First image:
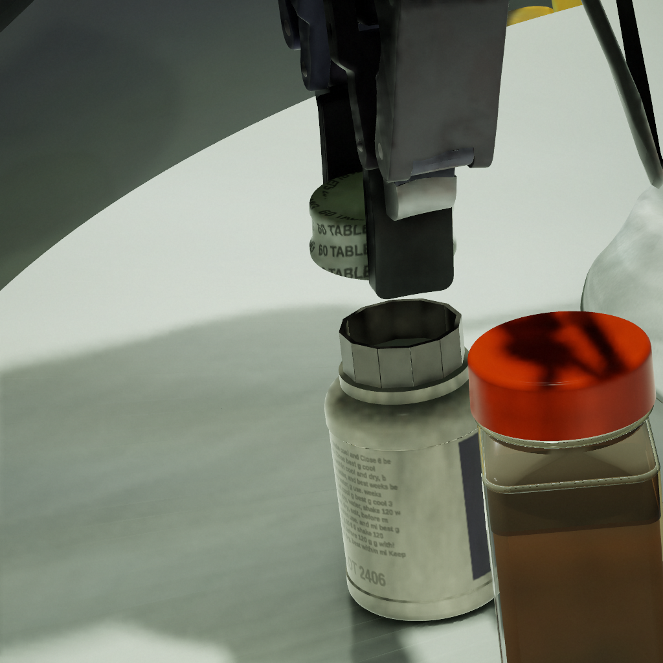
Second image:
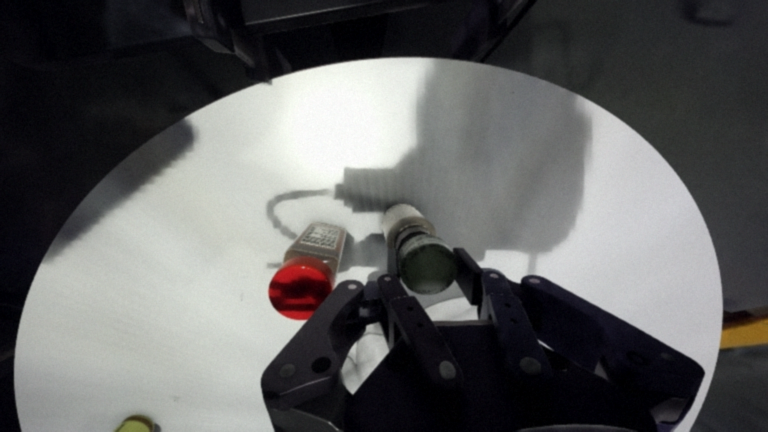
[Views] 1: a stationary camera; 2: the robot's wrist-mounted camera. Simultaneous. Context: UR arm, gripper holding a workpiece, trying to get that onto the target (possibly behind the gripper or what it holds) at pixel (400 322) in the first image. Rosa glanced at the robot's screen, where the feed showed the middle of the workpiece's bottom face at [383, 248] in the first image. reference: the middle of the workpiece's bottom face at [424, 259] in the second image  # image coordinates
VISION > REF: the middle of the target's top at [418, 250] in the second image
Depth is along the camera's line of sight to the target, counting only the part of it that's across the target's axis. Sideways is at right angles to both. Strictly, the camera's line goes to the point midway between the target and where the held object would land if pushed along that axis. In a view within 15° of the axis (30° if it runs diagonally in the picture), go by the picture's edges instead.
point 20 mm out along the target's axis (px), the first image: [392, 254]
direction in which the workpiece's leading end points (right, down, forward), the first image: [0.04, 0.89, 0.46]
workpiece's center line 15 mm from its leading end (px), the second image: [429, 270]
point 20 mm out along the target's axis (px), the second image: [424, 261]
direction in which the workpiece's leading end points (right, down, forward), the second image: [-0.02, -0.30, 0.95]
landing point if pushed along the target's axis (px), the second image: [417, 248]
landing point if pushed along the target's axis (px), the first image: [392, 324]
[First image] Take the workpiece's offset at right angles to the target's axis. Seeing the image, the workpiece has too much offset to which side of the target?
The left
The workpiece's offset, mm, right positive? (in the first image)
-2 mm
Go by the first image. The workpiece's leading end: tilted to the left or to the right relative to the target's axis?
left
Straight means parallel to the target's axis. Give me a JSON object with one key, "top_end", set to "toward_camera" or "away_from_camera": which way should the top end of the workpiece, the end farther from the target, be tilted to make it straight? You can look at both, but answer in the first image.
{"top_end": "away_from_camera"}
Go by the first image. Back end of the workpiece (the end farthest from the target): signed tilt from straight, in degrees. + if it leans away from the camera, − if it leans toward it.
-3°
